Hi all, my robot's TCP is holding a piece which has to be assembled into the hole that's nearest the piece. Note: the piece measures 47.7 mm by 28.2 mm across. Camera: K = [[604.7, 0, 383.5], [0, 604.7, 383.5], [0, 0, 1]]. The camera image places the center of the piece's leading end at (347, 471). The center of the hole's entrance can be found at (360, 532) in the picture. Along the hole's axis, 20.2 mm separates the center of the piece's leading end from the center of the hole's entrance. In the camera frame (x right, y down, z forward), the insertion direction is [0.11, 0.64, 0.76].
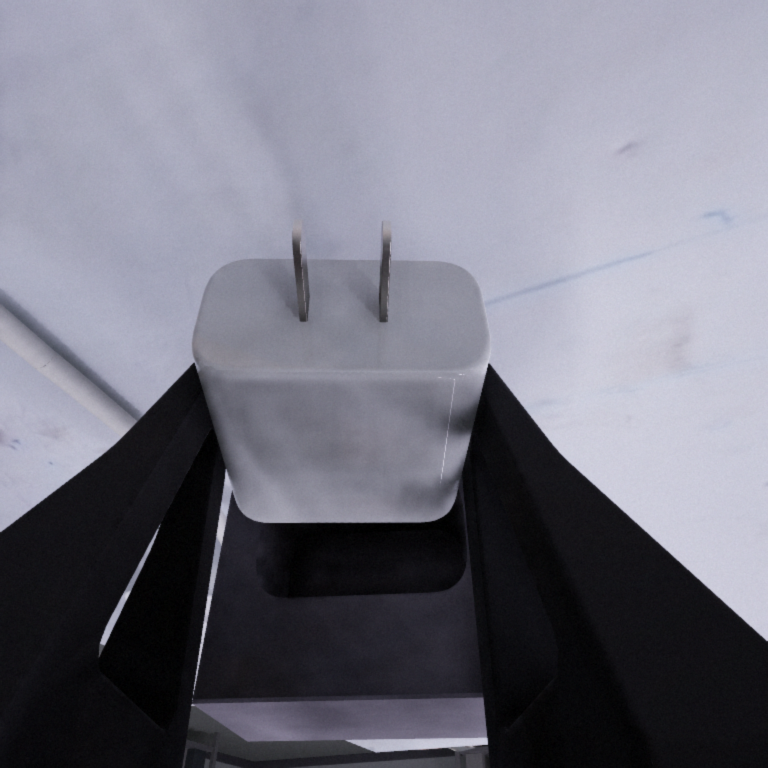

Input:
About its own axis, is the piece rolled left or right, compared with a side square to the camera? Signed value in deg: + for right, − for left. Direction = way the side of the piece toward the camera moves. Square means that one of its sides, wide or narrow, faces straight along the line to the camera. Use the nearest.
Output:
-2
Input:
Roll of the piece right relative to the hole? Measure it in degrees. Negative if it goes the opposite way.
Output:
2
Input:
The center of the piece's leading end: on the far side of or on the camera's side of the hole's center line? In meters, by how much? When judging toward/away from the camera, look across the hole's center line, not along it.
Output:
far side, 0.0049 m
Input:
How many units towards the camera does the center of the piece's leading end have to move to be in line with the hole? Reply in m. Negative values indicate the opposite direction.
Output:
0.0049
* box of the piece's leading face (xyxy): [233, 422, 456, 526]
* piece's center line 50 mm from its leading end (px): (343, 302)
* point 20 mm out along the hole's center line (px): (348, 490)
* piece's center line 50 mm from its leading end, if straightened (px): (299, 307)
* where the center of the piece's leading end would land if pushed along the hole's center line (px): (359, 513)
